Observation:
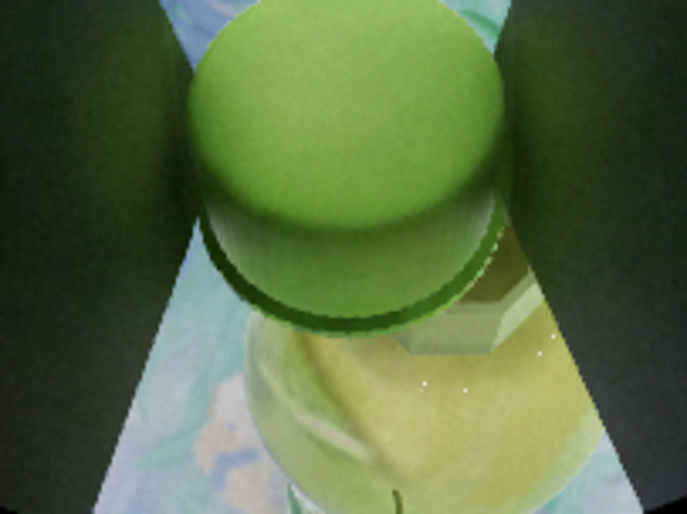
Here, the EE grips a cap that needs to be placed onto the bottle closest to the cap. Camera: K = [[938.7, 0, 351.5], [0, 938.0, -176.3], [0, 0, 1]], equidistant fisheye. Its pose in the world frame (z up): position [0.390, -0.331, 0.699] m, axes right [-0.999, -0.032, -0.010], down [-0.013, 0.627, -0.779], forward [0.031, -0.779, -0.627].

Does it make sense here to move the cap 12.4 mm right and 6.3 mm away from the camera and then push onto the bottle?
Yes. It's already straight, so go ahead.

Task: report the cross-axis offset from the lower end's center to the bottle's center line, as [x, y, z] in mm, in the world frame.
[-12.9, -5.3, 0.0]

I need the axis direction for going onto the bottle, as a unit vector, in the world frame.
[0.00, 0.00, -1.00]

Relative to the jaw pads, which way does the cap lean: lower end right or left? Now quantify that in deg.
0.0°

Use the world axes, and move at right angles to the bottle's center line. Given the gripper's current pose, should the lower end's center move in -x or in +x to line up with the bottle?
-x

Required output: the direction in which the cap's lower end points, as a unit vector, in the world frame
[-0.02, 0.02, -1.00]

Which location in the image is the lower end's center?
(351, 197)

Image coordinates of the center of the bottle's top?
(458, 222)

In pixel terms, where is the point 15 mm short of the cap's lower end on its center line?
(346, 118)

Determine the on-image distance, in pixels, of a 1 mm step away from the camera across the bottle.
7.0

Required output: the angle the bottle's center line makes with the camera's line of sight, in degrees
27.3°

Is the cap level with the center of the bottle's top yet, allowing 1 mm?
no

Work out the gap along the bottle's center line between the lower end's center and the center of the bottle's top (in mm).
16.3 mm

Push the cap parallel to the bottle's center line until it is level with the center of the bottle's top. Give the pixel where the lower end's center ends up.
(352, 259)

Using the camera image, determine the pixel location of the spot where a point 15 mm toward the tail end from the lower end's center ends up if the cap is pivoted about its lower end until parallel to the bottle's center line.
(349, 122)

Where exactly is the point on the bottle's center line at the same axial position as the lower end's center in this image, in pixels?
(470, 156)
